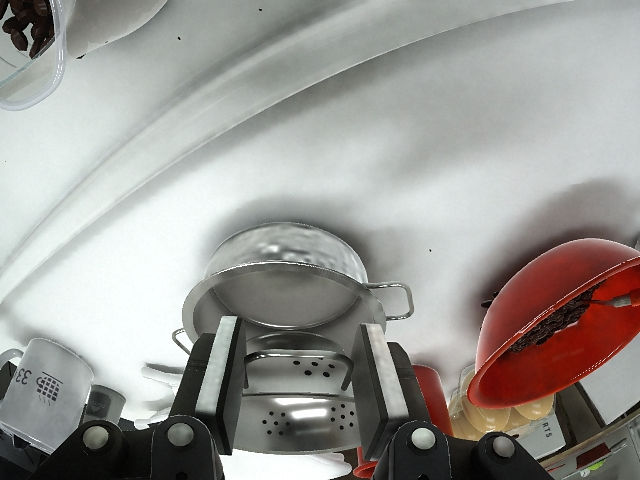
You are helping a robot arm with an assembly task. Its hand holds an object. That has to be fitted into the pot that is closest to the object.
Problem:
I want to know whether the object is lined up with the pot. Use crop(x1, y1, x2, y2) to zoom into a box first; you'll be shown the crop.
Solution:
crop(110, 110, 480, 480)
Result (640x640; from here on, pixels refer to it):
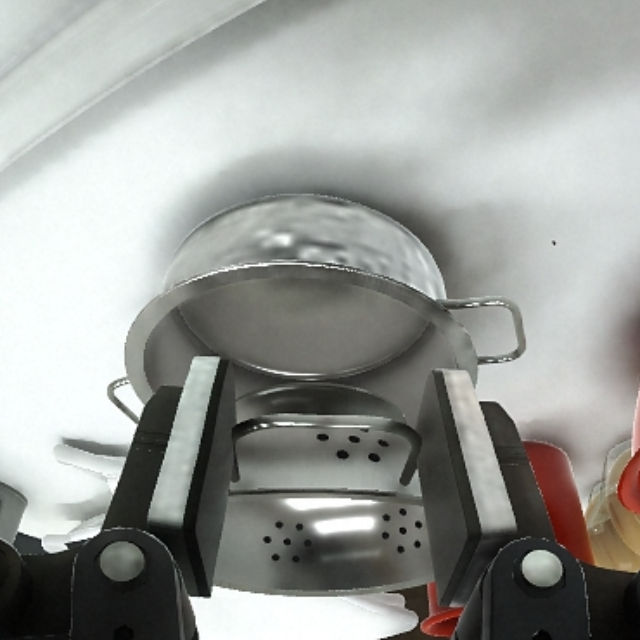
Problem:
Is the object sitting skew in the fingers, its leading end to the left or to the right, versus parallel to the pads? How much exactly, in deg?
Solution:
1 deg left
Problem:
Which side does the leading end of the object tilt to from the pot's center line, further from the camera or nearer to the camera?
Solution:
Nearer
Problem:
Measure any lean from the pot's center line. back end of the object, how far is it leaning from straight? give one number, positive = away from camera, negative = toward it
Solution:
+2°
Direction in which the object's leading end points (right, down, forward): [-0.05, -0.65, 0.76]
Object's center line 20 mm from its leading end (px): [313, 493]
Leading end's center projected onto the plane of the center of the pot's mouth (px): [313, 422]
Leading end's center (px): [313, 432]
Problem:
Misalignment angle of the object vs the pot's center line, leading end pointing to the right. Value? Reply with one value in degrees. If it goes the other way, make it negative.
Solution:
-1
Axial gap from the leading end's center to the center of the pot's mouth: 4 mm
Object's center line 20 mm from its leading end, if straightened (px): [312, 492]
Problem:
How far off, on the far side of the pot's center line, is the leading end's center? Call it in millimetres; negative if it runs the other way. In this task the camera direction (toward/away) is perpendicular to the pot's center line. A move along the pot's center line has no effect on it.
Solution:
16
